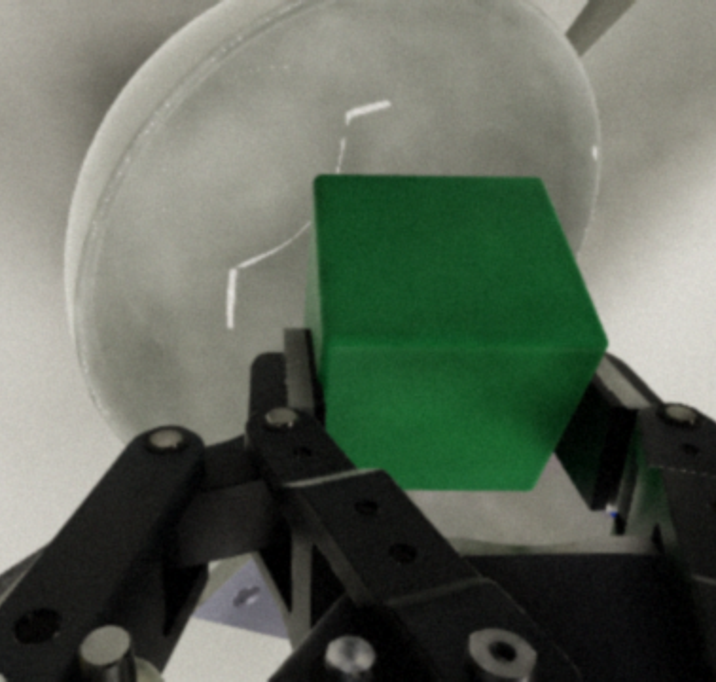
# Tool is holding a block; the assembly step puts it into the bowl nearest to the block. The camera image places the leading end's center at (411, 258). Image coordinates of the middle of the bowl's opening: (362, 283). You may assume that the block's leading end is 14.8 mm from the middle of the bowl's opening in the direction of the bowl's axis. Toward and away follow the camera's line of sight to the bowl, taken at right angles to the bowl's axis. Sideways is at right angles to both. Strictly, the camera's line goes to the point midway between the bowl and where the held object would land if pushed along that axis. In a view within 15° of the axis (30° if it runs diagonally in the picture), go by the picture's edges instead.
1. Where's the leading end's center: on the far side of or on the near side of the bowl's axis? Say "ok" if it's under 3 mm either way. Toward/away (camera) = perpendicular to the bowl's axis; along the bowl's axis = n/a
Near side

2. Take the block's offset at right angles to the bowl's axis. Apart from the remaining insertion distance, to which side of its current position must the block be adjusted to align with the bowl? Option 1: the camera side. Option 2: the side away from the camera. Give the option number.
2

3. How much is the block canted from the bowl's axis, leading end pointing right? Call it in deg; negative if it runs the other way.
23

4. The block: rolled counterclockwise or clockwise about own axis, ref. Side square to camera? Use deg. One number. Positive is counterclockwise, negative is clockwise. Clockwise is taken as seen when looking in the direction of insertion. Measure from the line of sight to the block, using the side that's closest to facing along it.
-16

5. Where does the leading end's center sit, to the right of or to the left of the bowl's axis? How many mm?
Right, 13.0 mm

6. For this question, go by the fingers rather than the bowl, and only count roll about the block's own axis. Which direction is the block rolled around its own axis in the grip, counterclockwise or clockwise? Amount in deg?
Clockwise, 1 deg

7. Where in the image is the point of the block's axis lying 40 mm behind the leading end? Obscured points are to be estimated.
(435, 388)

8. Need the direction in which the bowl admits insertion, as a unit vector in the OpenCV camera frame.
[-0.40, -0.58, 0.71]

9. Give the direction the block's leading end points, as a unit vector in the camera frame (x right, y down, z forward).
[0.01, -0.74, 0.67]

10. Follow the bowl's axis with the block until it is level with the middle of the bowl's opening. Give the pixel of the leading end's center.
(380, 229)
